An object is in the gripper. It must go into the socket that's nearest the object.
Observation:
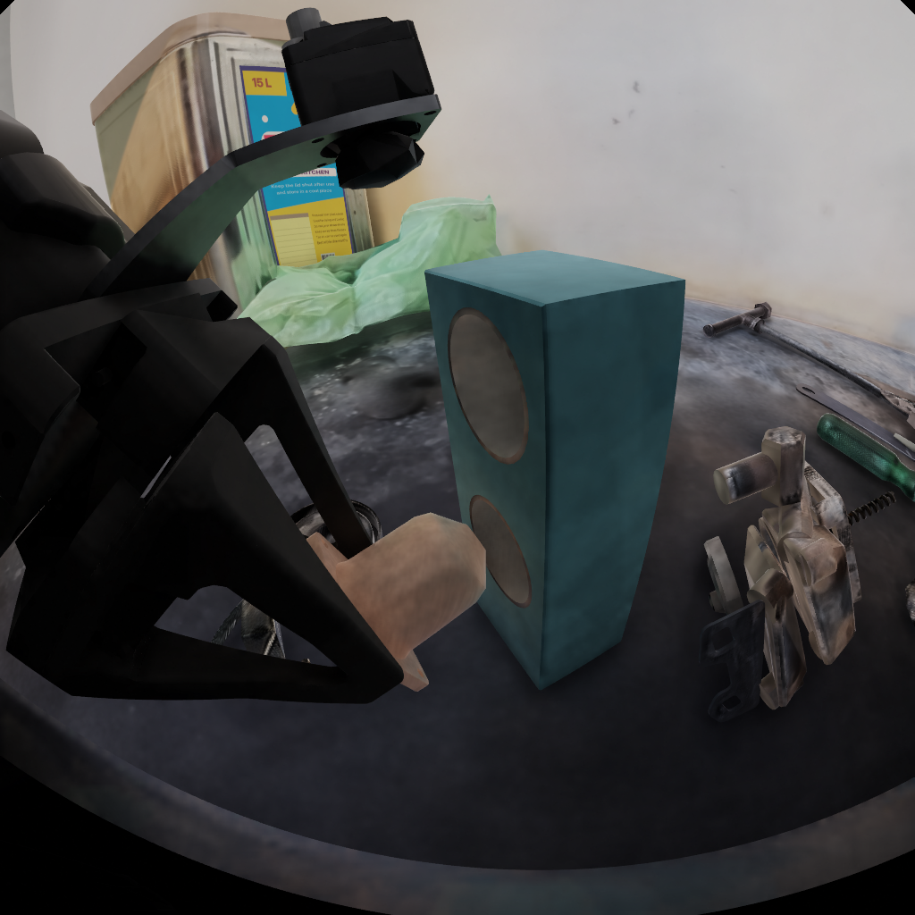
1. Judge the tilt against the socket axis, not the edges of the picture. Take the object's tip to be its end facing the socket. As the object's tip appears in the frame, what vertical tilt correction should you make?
Tip tilted down

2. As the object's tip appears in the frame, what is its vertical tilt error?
Tip tilted up

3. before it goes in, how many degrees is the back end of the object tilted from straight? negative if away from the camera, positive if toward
-14.5°

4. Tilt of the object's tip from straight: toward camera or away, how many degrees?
Toward, 14.5°

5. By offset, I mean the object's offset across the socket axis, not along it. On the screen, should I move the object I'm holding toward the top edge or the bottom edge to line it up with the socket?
bottom

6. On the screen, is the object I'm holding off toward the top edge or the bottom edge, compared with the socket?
top

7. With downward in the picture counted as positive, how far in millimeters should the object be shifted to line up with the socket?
+6.6 mm
